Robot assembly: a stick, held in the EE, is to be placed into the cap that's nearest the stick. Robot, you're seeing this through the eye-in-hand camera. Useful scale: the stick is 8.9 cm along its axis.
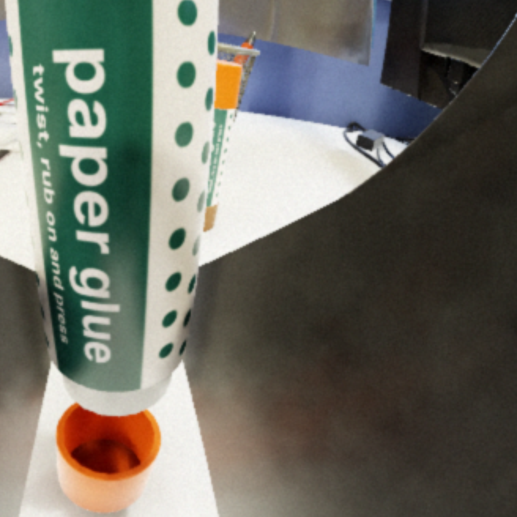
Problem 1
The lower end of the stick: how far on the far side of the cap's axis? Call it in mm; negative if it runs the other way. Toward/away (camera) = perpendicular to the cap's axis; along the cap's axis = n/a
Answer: -2.2

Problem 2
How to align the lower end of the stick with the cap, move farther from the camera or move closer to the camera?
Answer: farther

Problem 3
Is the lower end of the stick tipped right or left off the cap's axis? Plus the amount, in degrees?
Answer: right, 4.6°

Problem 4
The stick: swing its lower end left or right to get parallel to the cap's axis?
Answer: left

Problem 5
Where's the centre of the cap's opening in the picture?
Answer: (108, 433)

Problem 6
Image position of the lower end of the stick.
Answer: (116, 371)

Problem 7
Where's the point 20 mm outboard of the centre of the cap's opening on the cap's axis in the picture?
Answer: (114, 389)

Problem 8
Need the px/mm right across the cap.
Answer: 3.7

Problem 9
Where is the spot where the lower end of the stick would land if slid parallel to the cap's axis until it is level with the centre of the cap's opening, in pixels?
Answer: (107, 440)
